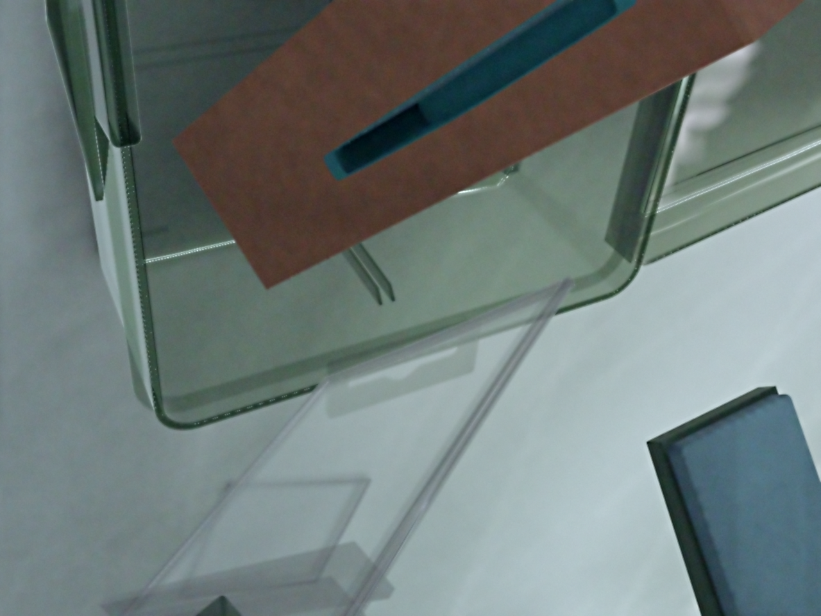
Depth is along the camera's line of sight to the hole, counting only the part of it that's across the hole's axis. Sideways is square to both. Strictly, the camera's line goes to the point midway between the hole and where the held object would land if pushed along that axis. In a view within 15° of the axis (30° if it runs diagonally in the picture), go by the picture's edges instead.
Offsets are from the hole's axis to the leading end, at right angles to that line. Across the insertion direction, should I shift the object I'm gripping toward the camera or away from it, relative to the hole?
I should shift it toward the camera.
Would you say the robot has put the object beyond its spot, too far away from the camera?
Yes
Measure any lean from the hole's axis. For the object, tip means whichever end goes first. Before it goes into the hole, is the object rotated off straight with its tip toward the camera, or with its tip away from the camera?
It's rotated with its tip away from the camera.
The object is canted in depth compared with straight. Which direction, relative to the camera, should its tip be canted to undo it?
Toward the camera
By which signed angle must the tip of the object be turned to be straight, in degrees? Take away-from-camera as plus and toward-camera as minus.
-6°
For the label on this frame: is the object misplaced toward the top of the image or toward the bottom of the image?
Bottom
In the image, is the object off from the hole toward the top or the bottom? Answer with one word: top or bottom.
bottom
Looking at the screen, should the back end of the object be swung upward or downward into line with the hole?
upward
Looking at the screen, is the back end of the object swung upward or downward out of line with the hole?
downward
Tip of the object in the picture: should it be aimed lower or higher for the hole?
lower
